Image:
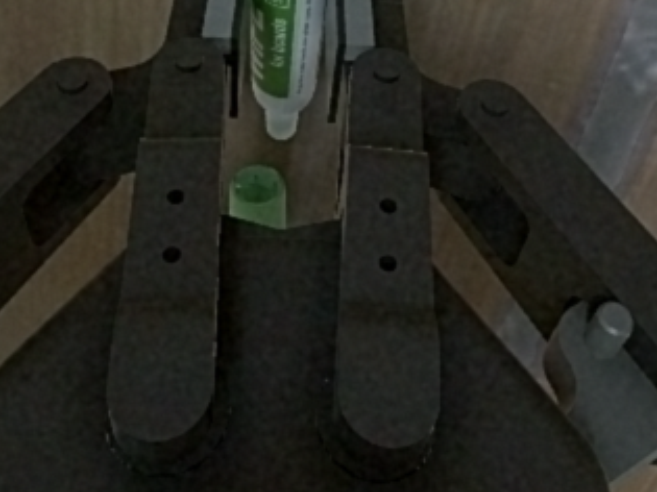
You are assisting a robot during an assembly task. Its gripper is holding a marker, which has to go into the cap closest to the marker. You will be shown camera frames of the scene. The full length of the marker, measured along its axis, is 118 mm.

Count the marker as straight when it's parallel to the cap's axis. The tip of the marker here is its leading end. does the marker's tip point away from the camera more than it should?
yes
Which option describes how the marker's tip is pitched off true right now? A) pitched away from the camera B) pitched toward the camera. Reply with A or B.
A
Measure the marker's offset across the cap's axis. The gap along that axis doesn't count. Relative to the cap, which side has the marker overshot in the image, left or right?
Right
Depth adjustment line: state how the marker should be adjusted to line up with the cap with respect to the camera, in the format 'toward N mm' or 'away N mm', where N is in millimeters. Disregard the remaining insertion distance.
toward 4 mm
